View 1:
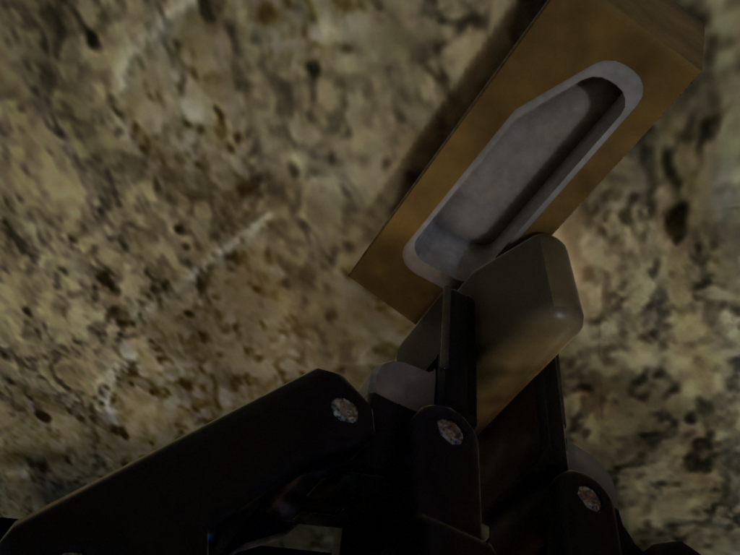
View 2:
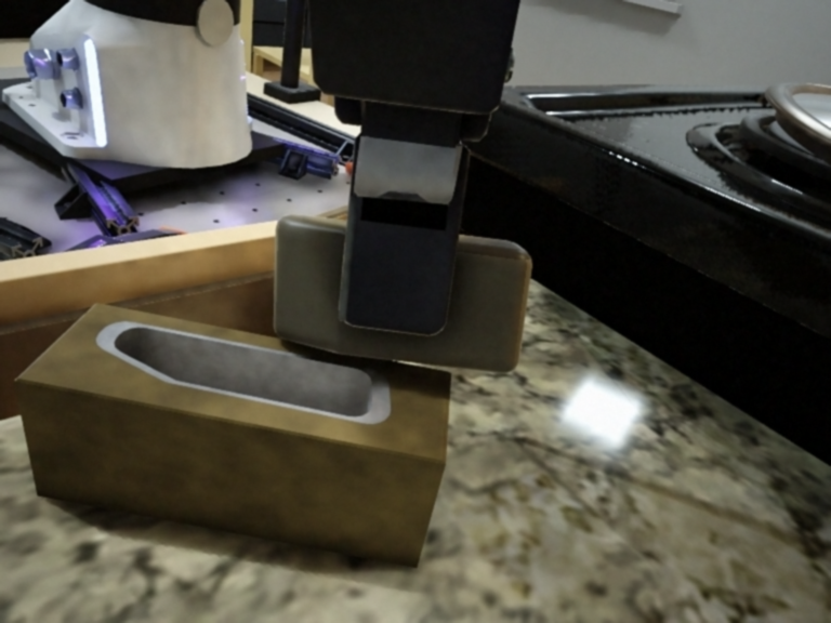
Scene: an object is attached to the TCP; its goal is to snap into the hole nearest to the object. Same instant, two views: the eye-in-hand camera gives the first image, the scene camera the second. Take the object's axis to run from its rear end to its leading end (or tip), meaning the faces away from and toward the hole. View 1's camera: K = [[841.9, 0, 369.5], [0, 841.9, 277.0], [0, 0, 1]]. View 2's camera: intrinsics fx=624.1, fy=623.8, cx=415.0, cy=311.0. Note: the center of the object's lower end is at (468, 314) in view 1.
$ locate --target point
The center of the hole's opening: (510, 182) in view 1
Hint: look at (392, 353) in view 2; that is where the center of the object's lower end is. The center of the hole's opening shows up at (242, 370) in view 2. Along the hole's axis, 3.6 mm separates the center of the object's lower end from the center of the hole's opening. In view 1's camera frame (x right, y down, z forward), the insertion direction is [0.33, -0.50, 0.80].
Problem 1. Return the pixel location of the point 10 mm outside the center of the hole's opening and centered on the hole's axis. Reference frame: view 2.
(244, 330)

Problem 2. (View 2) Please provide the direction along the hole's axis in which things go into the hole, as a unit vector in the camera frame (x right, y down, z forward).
[-0.17, 0.84, 0.52]

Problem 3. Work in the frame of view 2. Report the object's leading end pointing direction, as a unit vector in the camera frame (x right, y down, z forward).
[-0.10, 0.95, 0.29]

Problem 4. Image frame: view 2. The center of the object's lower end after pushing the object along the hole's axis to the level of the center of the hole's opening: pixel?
(390, 366)

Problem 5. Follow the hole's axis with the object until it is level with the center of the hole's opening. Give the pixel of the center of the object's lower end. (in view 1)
(472, 306)

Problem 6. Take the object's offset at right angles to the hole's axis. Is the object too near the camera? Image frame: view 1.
No

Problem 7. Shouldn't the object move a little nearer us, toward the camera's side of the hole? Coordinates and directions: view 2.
Yes

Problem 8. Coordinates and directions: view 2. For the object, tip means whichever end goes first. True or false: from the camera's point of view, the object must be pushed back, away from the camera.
False

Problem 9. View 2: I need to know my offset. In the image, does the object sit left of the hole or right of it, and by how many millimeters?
Right of it, 31.4 mm

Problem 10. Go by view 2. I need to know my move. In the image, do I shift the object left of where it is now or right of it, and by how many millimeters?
Left of it, 31.4 mm
